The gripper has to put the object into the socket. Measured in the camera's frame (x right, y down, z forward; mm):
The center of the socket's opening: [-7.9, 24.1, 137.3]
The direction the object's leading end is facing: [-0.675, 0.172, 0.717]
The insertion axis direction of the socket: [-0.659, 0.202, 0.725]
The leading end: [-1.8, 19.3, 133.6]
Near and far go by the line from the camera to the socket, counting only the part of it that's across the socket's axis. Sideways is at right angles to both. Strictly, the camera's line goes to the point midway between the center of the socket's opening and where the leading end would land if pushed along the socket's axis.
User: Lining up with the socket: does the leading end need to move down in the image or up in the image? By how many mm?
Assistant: Down, 3.3 mm
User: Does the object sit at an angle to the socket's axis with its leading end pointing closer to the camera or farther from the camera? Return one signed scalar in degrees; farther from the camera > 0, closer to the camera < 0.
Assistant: -1
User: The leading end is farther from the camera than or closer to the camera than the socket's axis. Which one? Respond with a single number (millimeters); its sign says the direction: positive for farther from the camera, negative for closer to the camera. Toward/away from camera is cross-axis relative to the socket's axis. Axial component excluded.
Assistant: +2.0
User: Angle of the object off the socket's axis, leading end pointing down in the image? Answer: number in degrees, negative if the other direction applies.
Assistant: -2
